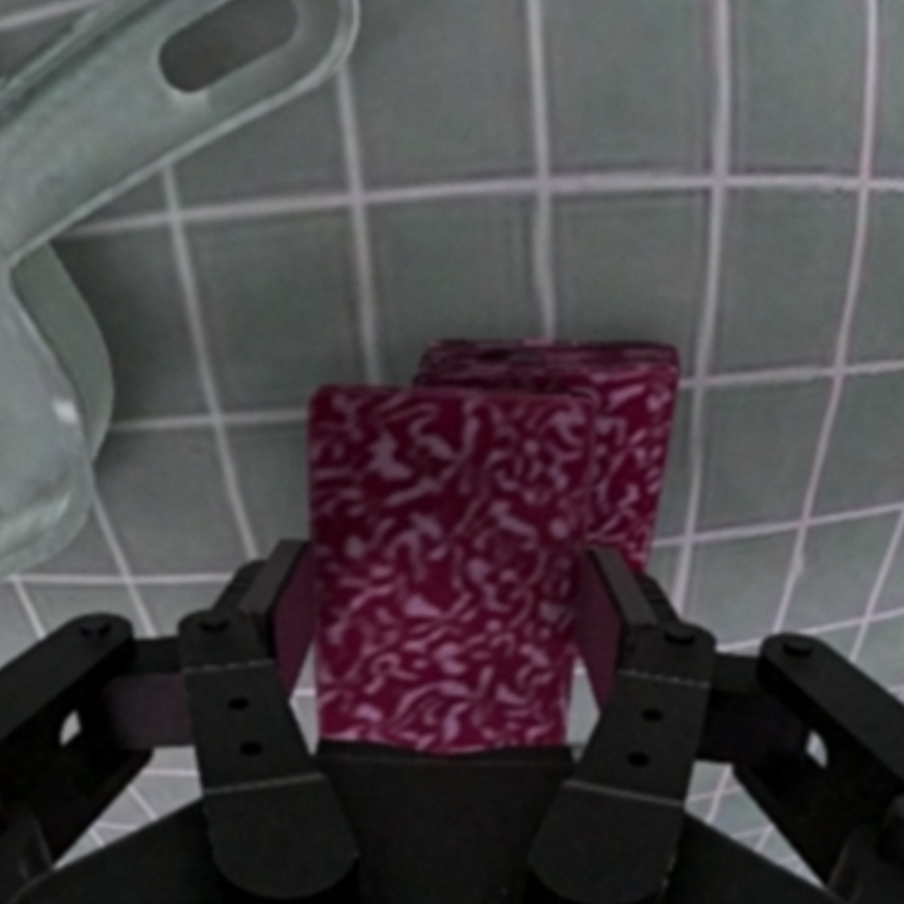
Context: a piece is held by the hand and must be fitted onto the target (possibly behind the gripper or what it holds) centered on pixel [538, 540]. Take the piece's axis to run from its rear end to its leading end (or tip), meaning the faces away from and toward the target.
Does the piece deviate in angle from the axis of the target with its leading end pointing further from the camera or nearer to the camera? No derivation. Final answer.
further
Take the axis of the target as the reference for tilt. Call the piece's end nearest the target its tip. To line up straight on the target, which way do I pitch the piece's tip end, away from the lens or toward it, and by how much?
Toward the lens, 19°
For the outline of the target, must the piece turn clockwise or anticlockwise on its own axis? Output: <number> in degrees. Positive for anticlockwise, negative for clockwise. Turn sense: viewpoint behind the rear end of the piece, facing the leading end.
1
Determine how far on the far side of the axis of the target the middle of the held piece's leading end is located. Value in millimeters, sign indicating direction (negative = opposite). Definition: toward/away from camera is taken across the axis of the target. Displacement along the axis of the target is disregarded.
-4.4
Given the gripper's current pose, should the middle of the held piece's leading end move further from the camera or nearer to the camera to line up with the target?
further
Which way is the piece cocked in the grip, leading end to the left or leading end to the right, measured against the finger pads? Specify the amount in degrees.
Hard to tell from this view: somewhere between 31° left and 22° right. A closer look or another angle would help.
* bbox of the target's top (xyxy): [414, 367, 685, 670]
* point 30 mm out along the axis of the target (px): [561, 631]
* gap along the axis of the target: 17.9 mm
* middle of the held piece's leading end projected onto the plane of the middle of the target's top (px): [443, 542]
